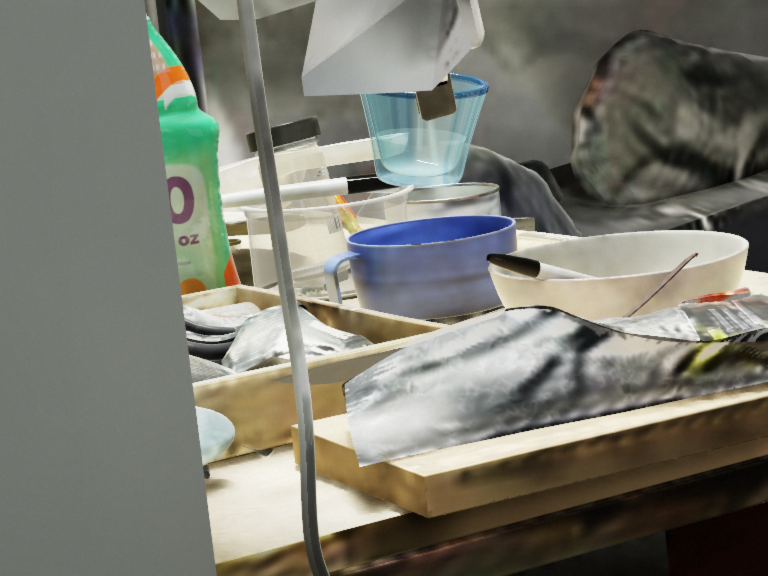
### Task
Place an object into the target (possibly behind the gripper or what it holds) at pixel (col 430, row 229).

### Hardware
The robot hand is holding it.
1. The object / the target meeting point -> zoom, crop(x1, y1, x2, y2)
crop(250, 0, 580, 330)
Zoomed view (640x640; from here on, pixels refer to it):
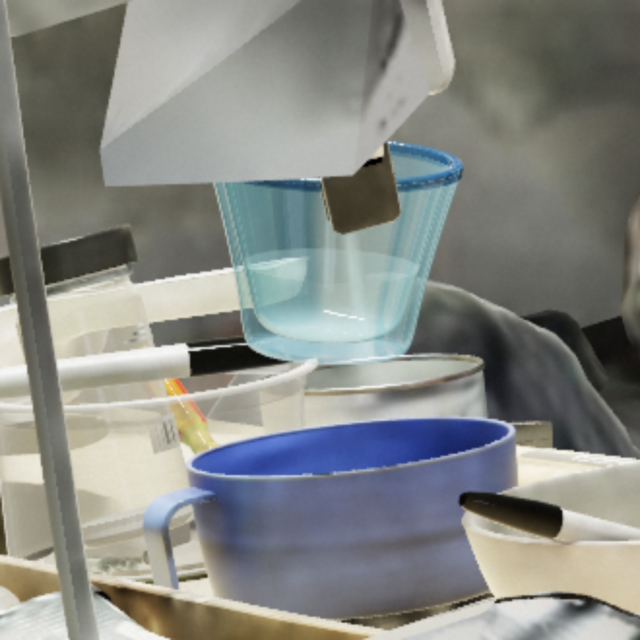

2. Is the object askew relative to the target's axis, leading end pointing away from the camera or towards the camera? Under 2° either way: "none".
away

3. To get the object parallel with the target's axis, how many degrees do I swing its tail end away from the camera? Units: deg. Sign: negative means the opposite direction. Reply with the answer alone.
5

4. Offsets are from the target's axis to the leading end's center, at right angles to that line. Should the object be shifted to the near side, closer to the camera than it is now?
No

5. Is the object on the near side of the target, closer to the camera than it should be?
Yes

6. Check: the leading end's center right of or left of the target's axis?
left

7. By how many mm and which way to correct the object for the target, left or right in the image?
4 mm right

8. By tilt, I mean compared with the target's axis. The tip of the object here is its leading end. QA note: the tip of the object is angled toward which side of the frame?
Left

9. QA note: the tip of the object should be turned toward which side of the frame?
Right

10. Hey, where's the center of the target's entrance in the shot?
(350, 446)

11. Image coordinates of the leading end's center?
(327, 349)

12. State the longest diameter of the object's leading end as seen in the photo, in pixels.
161 px

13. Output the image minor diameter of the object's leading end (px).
34 px

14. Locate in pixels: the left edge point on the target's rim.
(190, 463)

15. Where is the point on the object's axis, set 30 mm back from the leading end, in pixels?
(330, 256)

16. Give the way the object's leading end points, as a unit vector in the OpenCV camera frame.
[-0.03, 0.97, 0.25]

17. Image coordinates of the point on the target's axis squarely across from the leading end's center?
(339, 342)

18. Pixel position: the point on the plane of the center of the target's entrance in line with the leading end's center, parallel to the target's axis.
(338, 454)
